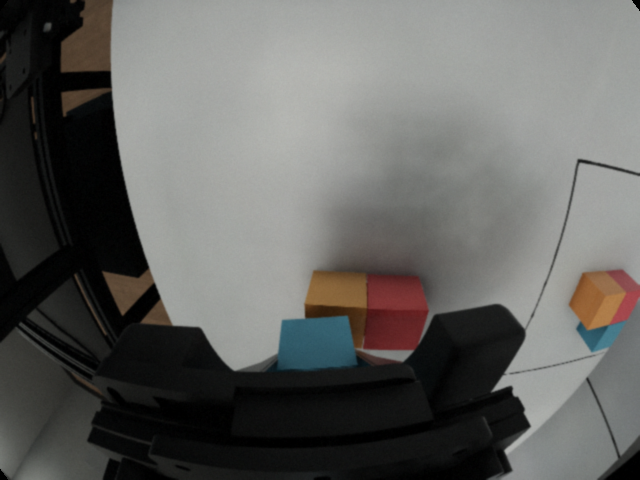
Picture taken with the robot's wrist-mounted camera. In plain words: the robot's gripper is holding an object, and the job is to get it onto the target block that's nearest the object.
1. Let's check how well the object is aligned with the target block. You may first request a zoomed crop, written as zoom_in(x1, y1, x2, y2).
zoom_in(230, 270, 390, 430)
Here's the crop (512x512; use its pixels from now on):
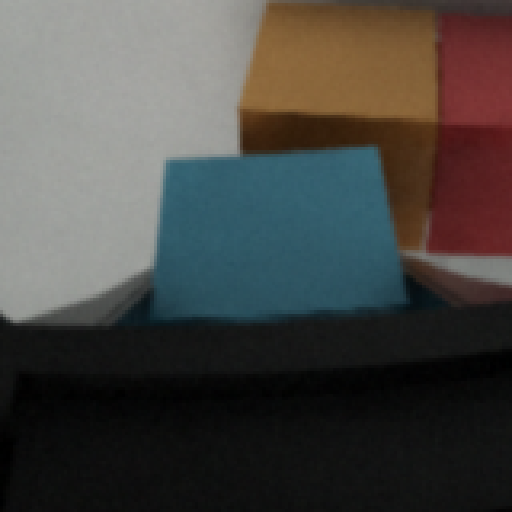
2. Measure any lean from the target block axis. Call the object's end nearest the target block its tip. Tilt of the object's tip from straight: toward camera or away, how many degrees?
Away, 5°
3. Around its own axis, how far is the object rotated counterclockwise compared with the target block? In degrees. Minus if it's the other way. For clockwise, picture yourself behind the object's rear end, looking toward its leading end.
+2
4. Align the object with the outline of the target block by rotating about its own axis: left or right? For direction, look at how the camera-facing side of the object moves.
right
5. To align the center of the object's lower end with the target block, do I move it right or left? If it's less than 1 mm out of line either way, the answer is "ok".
right
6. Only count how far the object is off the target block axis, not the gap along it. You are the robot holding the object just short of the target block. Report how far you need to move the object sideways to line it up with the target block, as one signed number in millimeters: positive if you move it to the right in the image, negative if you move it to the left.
+10.4 mm
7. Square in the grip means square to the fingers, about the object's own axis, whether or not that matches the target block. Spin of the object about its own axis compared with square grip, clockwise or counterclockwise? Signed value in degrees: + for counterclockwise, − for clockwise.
+1
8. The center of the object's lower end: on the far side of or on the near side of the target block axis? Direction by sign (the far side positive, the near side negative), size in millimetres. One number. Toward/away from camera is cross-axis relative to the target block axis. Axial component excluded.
+1.3
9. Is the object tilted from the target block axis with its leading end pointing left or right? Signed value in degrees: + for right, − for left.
-9
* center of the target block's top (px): x=335, y=186
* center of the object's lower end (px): x=277, y=228
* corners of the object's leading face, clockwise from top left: x=165, y=158, x=377, y=145, x=375, y=285, x=190, y=297
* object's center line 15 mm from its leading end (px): x=280, y=282
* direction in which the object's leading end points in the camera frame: [-0.04, -0.39, 0.92]
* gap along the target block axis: 13.1 mm
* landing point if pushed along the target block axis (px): x=285, y=183
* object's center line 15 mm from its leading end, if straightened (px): x=266, y=285
